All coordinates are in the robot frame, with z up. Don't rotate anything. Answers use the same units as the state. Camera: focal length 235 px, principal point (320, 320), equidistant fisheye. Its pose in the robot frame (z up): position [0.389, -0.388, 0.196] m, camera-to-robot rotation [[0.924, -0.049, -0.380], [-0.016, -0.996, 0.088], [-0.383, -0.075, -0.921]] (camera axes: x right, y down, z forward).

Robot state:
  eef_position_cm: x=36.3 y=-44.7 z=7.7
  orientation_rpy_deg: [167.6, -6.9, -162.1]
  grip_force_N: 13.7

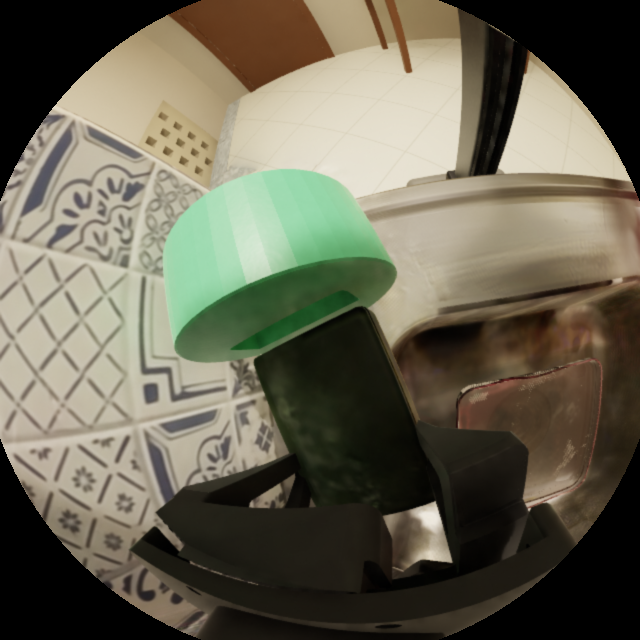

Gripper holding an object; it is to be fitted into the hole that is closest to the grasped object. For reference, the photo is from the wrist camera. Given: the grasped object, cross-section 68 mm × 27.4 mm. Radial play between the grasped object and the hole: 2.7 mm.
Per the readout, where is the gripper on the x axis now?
36.3 cm
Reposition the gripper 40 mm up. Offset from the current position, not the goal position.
x=0.0 y=0.0 z=4.0
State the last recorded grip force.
13.7 N
